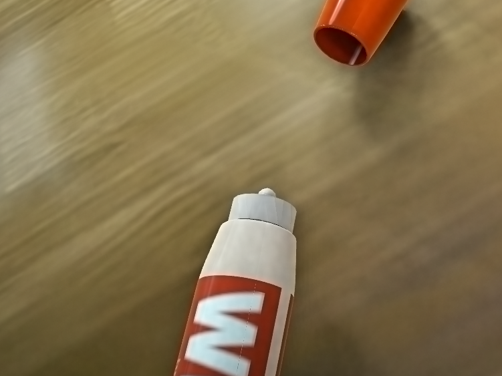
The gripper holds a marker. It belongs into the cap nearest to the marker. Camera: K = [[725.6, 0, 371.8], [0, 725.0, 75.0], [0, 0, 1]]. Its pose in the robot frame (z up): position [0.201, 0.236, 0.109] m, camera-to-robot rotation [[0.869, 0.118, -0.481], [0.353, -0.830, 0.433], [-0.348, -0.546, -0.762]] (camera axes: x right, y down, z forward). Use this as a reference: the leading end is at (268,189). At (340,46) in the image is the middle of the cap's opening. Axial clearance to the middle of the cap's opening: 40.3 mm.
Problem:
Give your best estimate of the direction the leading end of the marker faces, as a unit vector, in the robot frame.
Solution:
[-0.24, 0.97, 0.01]
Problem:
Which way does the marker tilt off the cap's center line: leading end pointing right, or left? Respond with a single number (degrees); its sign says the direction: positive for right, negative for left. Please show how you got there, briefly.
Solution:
Leading end at (268,189)
30 mm back along its center line: (234,343)
If it were straight, that would be at (191,330)
The difference has a component of 43.5 px right
At about 5.58 px/mm, that's 43.5 / 5.58 = 7.8 mm
Its tail end leans asin(7.8 / 30) = 15° that way, so its leading end points left
Answer: -15
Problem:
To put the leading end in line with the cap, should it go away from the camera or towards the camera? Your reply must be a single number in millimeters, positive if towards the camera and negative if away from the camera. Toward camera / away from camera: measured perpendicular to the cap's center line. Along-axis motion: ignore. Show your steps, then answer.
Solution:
Leading end at (268,189), cap at (340,46)
Gap along the axis ≈ 40.3 mm
Pushed straight in, it lands at (349,40)
Its miss has a component of 9.9 px towards the camera
Scale that way ≈ 2.28 px/mm
Offset = 9.9 / 2.28 = 4.3 mm
Answer: -4.3
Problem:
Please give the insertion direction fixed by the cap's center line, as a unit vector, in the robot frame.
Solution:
[0.00, 0.99, -0.10]
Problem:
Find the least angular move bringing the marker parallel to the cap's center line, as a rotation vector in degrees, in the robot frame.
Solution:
[-7, -1, -14]
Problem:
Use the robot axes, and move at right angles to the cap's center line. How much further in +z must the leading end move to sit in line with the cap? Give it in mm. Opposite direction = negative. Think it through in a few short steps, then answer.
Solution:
Move right ≈ -1.0 mm, along [0.79, -0.06, -0.61]
Move away from the camera ≈ 4.3 mm, along [-0.61, -0.08, -0.79]
z: -1.0 × -0.61 + 4.3 × -0.79 = -2.8 mm
Answer: -2.8
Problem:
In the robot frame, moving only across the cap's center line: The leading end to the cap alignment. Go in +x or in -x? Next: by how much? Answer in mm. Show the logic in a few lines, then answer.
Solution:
Move right ≈ -1.0 mm, along [0.79, -0.06, -0.61]
Move away from the camera ≈ 4.3 mm, along [-0.61, -0.08, -0.79]
x: -1.0 × 0.79 + 4.3 × -0.61 = -3.4 mm
Answer: -x, 3.4 mm
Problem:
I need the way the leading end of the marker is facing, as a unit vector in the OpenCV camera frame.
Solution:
[0.13, -0.84, 0.52]
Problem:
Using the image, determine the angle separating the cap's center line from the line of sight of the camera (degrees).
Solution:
58°
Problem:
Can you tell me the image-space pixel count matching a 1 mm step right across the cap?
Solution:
4.3
